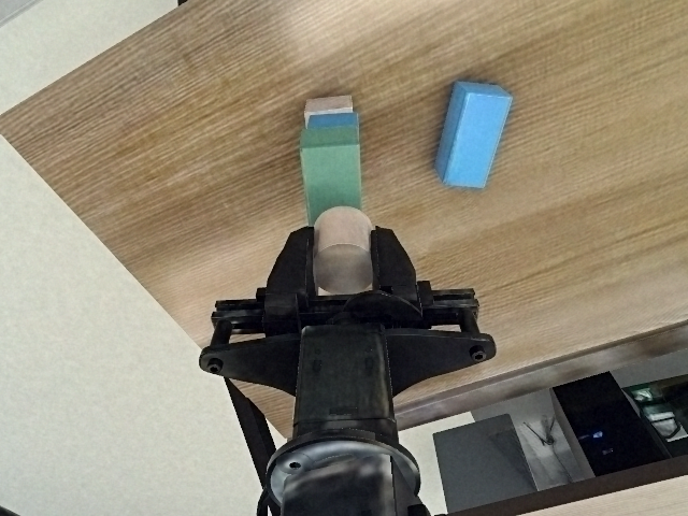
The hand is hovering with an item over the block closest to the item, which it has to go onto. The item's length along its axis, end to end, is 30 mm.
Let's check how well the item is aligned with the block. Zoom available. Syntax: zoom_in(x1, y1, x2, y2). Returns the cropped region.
zoom_in(210, 90, 420, 300)
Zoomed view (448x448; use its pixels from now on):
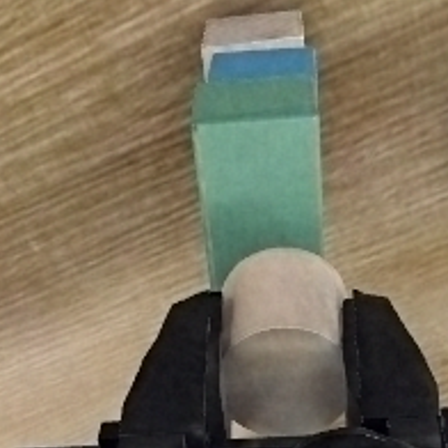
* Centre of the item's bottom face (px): [283, 301]
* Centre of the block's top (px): [264, 238]
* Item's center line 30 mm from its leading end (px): [285, 385]
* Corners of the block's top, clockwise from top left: [190, 122], [319, 114], [328, 338], [216, 344]
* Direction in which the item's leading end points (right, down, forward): [-0.01, -0.61, 0.79]
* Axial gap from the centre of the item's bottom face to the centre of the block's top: 27.9 mm
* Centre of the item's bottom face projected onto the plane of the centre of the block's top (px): [282, 243]
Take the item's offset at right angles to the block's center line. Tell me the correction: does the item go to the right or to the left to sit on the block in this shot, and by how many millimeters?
To the left, 4.7 millimeters
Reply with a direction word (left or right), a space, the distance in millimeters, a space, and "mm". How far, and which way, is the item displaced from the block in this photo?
right 4.7 mm
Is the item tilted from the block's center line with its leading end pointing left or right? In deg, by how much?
0°
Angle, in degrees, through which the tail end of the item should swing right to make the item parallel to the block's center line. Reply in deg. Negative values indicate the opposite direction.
0
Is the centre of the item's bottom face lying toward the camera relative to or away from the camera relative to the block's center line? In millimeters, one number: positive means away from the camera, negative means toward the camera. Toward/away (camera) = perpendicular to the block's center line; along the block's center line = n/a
1.4
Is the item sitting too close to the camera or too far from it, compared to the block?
Too far
